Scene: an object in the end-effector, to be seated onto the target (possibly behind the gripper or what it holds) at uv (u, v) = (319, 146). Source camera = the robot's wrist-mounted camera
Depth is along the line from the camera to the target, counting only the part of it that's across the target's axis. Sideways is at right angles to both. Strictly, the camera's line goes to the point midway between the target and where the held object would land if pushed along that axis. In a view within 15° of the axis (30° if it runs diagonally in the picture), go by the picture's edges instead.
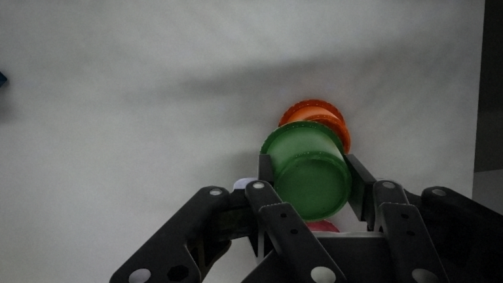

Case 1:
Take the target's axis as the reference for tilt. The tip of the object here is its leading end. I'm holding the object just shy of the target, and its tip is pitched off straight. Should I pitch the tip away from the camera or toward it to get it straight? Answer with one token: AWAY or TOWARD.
AWAY
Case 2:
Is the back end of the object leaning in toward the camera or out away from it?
away
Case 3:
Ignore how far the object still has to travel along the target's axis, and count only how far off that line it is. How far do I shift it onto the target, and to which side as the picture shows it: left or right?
14.8 mm to the right
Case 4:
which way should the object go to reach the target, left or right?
right
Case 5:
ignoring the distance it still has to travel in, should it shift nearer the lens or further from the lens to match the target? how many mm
nearer the lens, 1.4 mm
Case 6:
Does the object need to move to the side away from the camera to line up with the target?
No
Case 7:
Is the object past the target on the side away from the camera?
Yes
